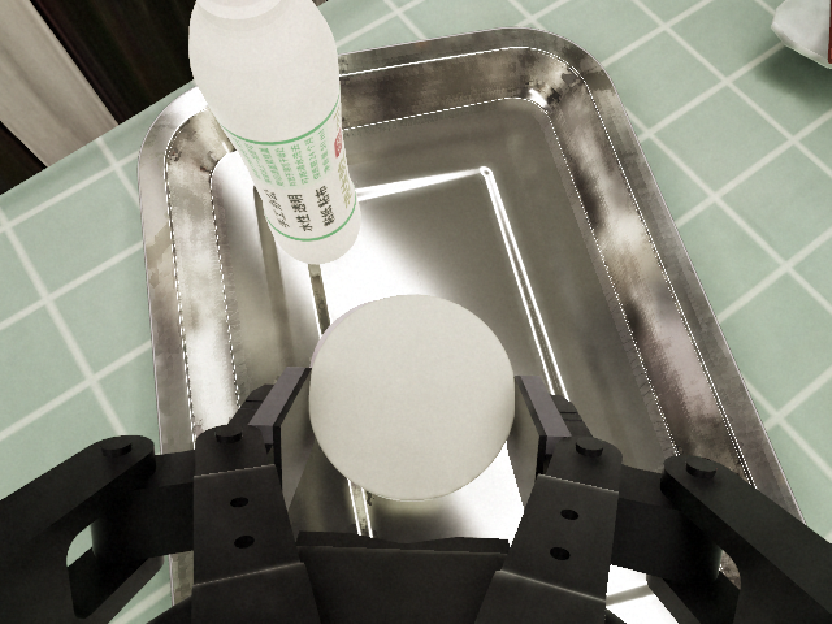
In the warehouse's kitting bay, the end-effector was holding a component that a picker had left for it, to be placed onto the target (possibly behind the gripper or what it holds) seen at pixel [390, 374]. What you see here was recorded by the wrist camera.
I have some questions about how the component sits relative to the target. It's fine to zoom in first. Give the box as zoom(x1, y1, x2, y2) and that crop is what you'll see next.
zoom(220, 214, 630, 624)
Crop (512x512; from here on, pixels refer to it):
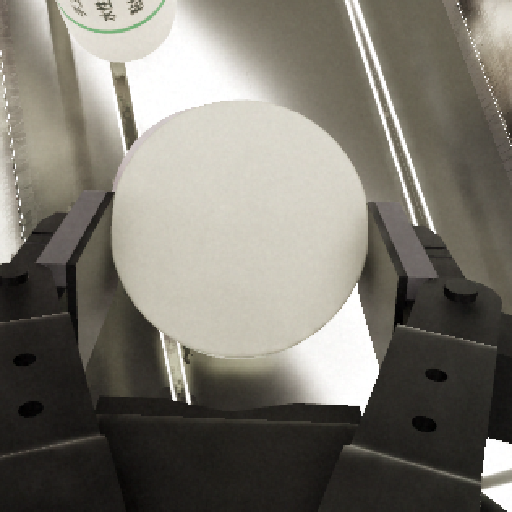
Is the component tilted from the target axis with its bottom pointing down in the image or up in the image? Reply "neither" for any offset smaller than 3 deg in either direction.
neither
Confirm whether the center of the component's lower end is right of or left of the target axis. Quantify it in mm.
right, 6.0 mm
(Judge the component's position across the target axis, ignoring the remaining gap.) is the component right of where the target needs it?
yes
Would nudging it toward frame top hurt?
No
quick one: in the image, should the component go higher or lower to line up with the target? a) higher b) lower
a
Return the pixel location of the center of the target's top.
(213, 199)
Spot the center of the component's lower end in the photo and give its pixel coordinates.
(239, 231)
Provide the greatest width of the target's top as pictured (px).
205 px
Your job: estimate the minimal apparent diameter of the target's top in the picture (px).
198 px
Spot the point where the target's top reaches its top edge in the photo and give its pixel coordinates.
(214, 104)
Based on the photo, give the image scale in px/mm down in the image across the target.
4.4
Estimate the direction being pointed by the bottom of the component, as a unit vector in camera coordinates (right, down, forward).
[0.00, 0.33, 0.94]
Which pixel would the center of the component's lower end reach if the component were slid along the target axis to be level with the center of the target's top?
(239, 232)
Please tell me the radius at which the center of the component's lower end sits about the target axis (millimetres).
9.4 mm
